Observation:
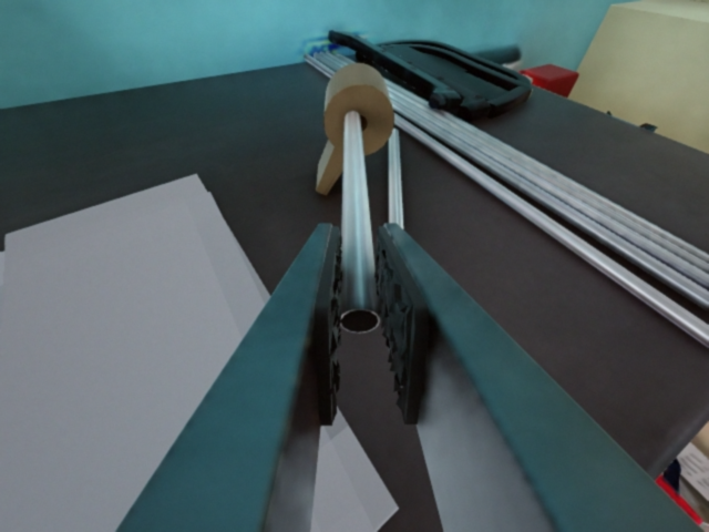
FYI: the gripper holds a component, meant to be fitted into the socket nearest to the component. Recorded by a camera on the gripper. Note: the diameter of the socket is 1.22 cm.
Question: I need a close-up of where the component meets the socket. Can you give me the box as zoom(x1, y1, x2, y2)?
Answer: zoom(300, 50, 420, 170)
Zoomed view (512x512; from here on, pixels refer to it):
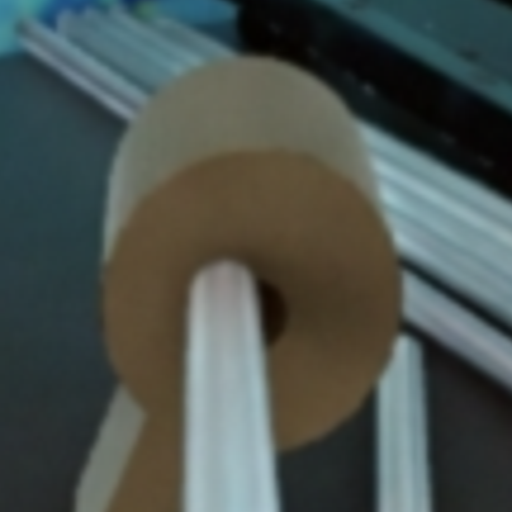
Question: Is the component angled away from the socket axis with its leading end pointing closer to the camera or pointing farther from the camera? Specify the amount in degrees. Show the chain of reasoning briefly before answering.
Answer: Leading end at [223, 296]
50 mm back along its center line: [227, 414]
If it were straight, that would be at [233, 453]
The difference has a component of 38.6 px closer to the camera
At about 6.74 px/mm, that's 38.6 / 6.74 = 5.7 mm
Its back end leans asin(5.7 / 50) = 7° that way, so its leading end points farther from the camera
So: farther, 7°
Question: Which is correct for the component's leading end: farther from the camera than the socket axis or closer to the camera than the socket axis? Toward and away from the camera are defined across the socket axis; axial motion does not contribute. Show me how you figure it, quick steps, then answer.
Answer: Leading end at [223, 296], socket at [252, 316]
Gap along the axis ≈ 3.4 mm
Pushed straight in, it lands at [223, 288]
Its miss has a component of 31.0 px closer to the camera
Scale that way ≈ 6.0 px/mm
Offset = 31.0 / 6.0 = 5.2 mm
So: closer
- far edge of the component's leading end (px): [226, 333]
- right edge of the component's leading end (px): [258, 293]
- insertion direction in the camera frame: [-0.03, -0.77, 0.64]
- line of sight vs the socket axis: 24°
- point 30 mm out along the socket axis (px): [260, 403]
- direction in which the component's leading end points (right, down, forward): [-0.02, -0.69, 0.72]
